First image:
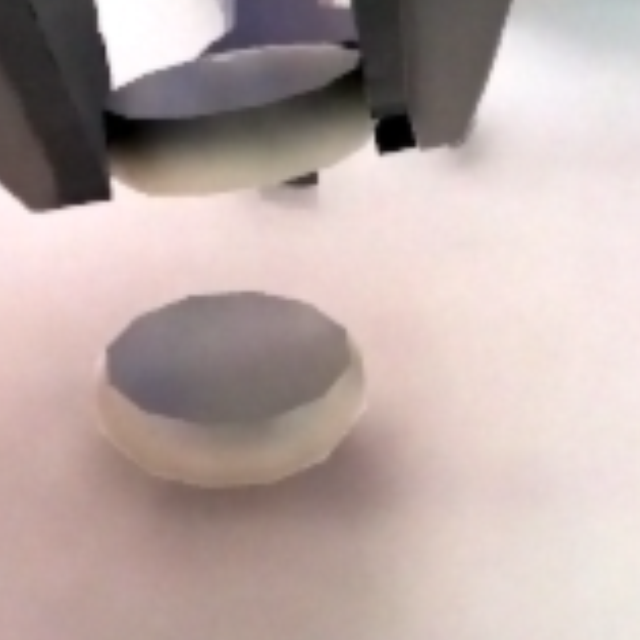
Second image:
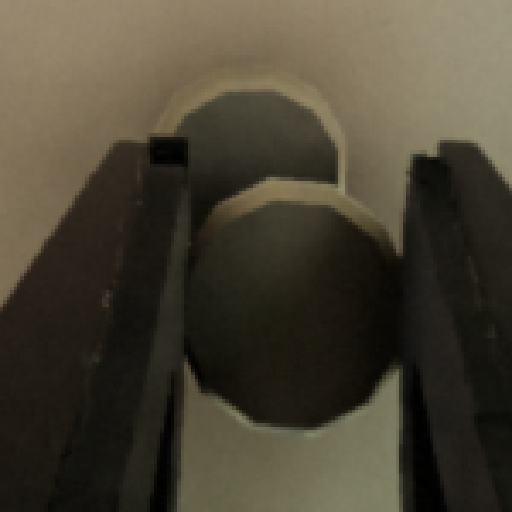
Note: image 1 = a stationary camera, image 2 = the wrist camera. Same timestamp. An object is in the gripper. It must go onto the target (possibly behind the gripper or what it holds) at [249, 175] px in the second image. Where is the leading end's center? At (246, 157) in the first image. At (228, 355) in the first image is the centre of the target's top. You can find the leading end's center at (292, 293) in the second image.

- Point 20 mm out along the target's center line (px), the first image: (208, 51)
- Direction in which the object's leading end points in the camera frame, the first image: [0.16, 0.94, 0.30]
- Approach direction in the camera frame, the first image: [0.02, 0.85, 0.53]
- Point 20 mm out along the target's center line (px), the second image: (278, 317)
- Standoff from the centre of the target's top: 14 mm
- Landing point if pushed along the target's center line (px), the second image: (270, 196)
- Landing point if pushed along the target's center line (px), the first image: (259, 369)

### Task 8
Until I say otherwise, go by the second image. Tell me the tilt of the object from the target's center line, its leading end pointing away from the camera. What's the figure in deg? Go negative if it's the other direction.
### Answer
15.6

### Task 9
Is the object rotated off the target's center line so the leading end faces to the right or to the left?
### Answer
Right

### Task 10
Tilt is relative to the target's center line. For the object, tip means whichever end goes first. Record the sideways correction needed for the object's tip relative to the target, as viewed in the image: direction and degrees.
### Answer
Left, 3.3°

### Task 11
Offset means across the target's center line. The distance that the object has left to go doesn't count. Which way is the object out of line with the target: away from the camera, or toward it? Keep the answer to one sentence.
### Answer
It is out of line away from the camera.

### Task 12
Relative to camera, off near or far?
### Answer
Far

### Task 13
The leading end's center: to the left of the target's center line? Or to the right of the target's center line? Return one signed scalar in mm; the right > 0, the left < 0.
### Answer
1

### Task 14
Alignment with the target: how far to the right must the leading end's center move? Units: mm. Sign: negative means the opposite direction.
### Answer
-1

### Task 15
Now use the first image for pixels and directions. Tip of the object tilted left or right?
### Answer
Right

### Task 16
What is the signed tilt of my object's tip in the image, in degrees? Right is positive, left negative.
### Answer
7.0°
